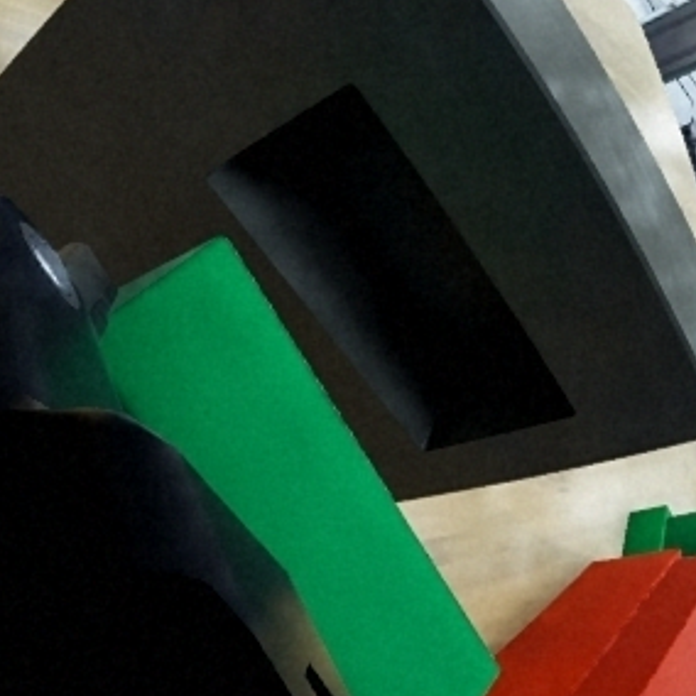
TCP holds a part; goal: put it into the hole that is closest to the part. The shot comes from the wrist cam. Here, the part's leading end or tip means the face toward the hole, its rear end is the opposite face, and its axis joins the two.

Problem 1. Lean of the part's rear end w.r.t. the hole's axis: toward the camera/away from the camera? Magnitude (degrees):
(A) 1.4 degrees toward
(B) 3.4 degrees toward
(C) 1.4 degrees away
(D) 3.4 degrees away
D
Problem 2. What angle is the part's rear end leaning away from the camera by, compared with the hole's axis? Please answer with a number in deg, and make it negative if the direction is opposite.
+3.4
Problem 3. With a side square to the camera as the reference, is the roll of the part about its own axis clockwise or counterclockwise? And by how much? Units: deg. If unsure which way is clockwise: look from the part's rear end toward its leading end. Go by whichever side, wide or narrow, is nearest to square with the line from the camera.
Clockwise, 25.7 degrees
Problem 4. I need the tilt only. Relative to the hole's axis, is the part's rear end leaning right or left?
Left
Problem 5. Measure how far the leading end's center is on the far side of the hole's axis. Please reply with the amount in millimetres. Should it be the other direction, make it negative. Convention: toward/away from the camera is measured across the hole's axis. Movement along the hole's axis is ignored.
-1
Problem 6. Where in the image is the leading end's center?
(296, 488)
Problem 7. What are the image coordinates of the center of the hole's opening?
(395, 296)
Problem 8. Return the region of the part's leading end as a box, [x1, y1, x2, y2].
[97, 232, 503, 672]
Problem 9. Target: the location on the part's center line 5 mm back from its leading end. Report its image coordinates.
(271, 515)
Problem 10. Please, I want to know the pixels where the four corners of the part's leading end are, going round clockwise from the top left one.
(97, 299), (225, 232), (503, 672), (340, 644)
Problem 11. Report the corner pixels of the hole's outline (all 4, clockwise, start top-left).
(202, 176), (352, 81), (577, 415), (422, 452)
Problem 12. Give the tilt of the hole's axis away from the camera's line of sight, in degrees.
41.9 degrees
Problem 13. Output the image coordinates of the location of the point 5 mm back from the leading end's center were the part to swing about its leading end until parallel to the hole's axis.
(279, 519)
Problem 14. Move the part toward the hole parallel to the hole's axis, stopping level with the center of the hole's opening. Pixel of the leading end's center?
(399, 295)
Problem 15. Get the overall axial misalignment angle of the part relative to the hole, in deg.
13.3 degrees
